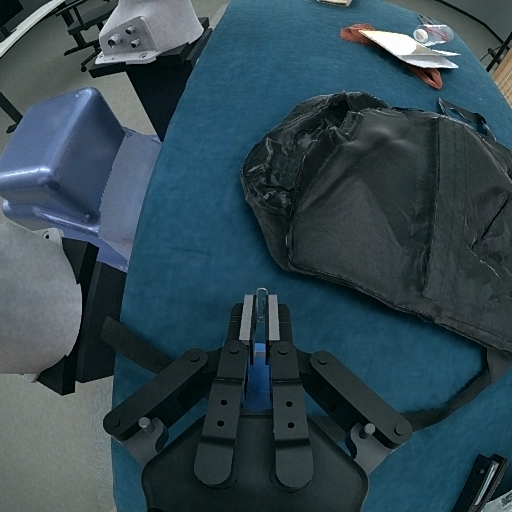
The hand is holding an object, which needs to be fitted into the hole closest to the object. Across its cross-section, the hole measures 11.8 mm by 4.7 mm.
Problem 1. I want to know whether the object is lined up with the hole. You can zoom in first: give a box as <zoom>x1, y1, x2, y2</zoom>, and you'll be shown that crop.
<zoom>200, 270, 310, 380</zoom>
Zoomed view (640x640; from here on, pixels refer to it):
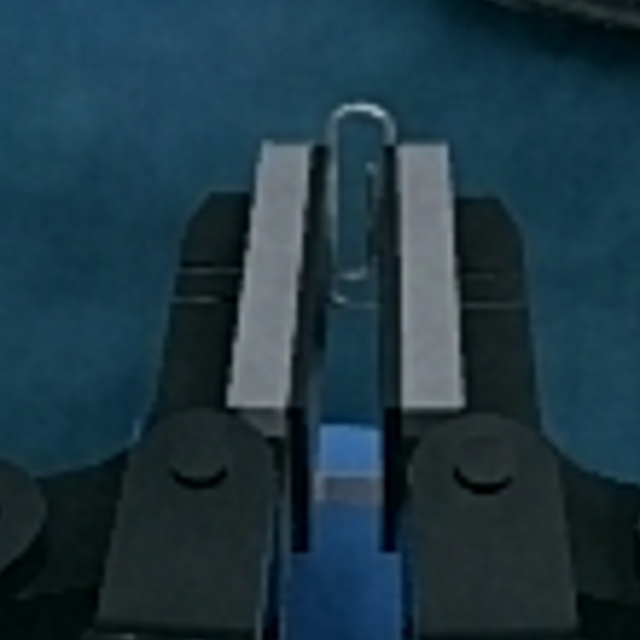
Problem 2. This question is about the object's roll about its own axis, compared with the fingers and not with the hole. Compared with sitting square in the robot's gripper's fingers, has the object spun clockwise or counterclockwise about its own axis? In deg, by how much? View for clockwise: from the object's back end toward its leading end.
Can't tell exactly from this view: probably between 6.0° clockwise and 28.0° counterclockwise. A closer look or another angle would help.
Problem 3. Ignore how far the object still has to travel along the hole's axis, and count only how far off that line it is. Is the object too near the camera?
Yes
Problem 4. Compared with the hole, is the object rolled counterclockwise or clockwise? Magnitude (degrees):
Unclear from this view: probably between 14.0° clockwise and 20.0° counterclockwise. A closer look or another angle would help.
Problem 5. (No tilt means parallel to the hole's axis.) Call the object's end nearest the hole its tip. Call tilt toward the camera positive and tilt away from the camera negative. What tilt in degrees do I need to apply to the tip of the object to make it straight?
+14.1°
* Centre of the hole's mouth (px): (366, 489)
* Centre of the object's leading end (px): (354, 309)
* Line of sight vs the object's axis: 43.4°
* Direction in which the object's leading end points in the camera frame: [0.01, 0.85, 0.52]
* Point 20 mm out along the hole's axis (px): (372, 359)
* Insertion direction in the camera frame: [-0.02, 0.95, 0.30]
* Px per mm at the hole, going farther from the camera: 5.0
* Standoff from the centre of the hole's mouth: 28 mm
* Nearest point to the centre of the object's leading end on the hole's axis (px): (374, 301)
